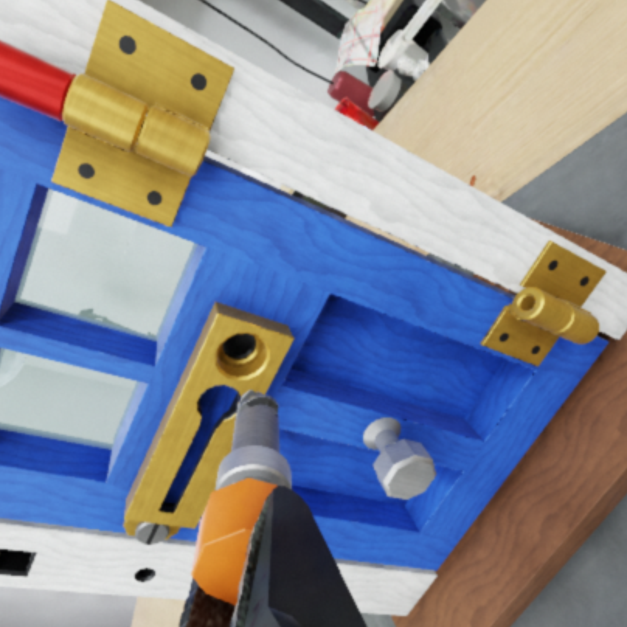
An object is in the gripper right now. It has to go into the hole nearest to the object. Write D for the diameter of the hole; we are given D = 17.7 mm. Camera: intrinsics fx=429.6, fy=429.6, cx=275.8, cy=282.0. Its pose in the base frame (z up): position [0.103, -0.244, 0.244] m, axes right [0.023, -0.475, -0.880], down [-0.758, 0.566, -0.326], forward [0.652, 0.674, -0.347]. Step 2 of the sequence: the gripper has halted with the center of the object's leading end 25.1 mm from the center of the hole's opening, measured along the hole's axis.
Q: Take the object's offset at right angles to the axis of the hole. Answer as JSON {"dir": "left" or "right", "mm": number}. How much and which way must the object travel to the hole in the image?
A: {"dir": "left", "mm": 1.6}
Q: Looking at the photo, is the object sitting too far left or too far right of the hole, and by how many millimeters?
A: Too far right, 1.6 mm
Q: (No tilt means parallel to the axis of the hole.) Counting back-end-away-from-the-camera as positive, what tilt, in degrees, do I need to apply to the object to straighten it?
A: 5 degrees
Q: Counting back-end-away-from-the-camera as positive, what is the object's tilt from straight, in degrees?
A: -5 degrees
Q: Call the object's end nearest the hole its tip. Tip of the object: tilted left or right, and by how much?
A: Right by 11°
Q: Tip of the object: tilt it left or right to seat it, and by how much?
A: Left by 11°
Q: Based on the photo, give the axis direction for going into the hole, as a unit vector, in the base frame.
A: [0.87, 0.49, 0.00]
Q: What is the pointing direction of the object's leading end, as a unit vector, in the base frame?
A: [0.87, 0.44, -0.20]
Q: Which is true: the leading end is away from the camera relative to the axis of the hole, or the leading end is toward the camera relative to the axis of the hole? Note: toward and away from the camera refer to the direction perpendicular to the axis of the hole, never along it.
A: Toward
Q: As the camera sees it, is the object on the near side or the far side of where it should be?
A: the near side
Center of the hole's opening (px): (242, 356)
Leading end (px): (258, 394)
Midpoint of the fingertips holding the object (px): (256, 523)
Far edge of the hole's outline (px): (248, 376)
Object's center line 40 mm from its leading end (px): (253, 504)
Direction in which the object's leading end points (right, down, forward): [-0.01, -0.34, 0.94]
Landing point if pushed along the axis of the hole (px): (245, 351)
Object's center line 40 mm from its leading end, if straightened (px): (290, 506)
